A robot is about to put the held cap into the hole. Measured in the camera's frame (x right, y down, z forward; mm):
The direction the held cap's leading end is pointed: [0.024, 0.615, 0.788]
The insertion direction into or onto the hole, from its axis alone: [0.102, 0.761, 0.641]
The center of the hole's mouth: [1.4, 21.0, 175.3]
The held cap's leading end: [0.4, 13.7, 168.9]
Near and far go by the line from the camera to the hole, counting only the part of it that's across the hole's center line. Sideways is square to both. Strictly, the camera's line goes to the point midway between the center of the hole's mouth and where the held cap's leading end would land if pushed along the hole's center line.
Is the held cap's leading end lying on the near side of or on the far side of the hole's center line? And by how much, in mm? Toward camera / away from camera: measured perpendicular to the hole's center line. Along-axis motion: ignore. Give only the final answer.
0.2 mm to the near side
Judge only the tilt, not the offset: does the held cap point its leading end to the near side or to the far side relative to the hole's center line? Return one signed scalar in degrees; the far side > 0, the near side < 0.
12.3
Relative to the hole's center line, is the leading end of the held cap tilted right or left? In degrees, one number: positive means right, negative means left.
-3.2
